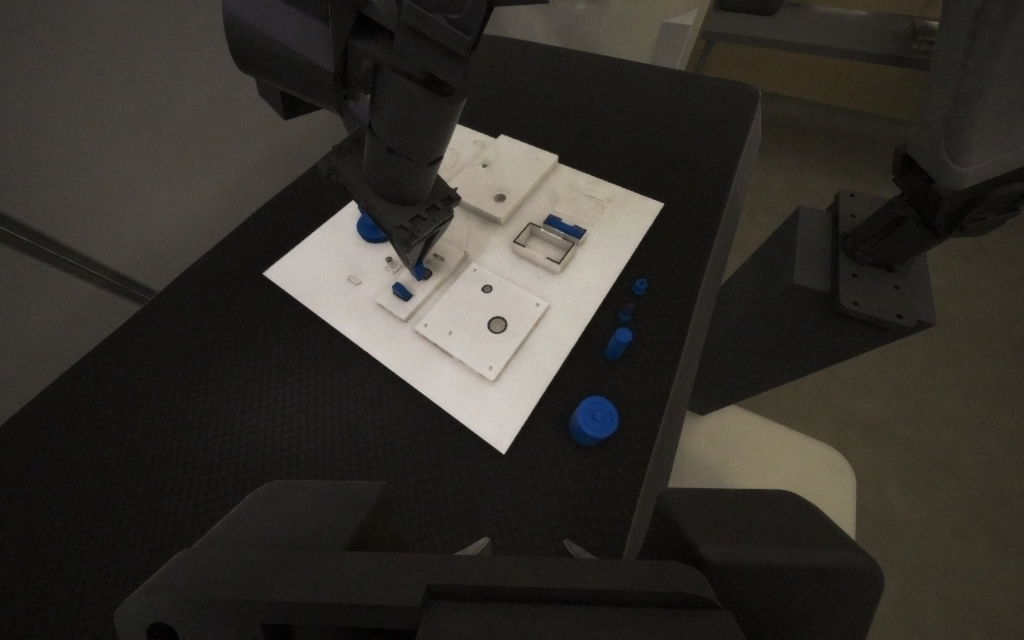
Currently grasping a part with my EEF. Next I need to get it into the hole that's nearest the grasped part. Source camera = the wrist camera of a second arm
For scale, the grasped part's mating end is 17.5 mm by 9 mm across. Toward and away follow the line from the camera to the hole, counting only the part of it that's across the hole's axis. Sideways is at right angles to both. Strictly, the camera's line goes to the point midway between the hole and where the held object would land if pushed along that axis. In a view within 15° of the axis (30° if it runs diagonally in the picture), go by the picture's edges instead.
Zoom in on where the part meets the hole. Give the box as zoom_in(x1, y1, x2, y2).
zoom_in(370, 210, 470, 310)
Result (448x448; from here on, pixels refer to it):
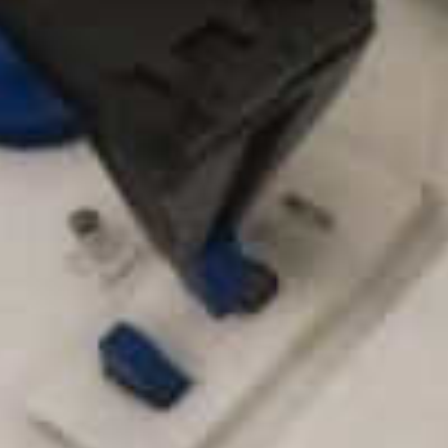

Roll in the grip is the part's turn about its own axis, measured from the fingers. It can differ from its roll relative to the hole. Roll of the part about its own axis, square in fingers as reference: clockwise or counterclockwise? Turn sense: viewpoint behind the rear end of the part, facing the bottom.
Clockwise

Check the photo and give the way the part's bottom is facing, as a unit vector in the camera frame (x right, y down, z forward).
[-0.06, 0.61, 0.79]

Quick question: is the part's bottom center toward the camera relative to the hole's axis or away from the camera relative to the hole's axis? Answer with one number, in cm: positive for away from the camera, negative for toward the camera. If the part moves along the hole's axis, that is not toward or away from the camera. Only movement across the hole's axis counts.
-0.43

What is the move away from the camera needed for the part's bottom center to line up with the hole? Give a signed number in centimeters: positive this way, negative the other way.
+0.43

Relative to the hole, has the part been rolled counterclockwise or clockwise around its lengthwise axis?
Clockwise

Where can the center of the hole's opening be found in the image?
(240, 279)

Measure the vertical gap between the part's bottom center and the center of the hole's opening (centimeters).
0.36 cm

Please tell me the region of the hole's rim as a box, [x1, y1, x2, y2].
[203, 258, 269, 305]

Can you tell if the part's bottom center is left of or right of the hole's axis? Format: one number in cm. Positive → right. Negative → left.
-0.81

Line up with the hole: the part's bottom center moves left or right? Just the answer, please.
Right

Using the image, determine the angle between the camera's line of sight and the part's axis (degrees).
47°

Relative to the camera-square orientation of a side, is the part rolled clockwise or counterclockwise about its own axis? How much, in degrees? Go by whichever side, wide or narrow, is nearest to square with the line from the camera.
Counterclockwise, 21°

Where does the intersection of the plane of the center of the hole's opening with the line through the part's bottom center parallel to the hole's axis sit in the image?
(218, 303)

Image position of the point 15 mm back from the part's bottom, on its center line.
(203, 254)

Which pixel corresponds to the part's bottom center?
(214, 295)
